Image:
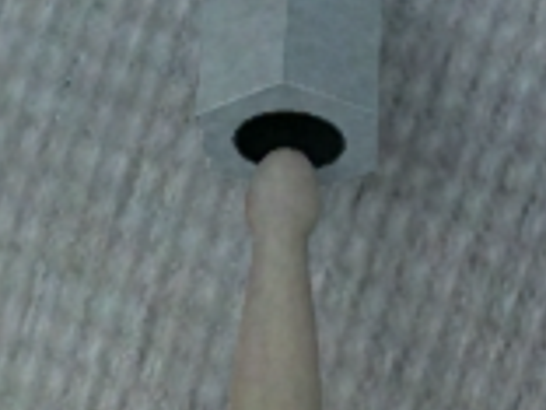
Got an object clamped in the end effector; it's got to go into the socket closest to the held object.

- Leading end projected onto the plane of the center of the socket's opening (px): (287,132)
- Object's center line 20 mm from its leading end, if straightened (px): (280,243)
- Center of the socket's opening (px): (289,142)
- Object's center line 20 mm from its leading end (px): (282,244)
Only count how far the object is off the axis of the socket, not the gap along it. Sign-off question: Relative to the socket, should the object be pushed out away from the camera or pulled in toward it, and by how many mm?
Out away from the camera, 3.3 mm
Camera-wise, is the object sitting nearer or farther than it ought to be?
nearer
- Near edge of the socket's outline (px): (291,112)
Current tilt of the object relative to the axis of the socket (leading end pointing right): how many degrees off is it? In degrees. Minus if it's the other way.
-0.9
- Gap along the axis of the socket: 5.2 mm
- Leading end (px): (286,153)
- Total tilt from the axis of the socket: 1.5 deg
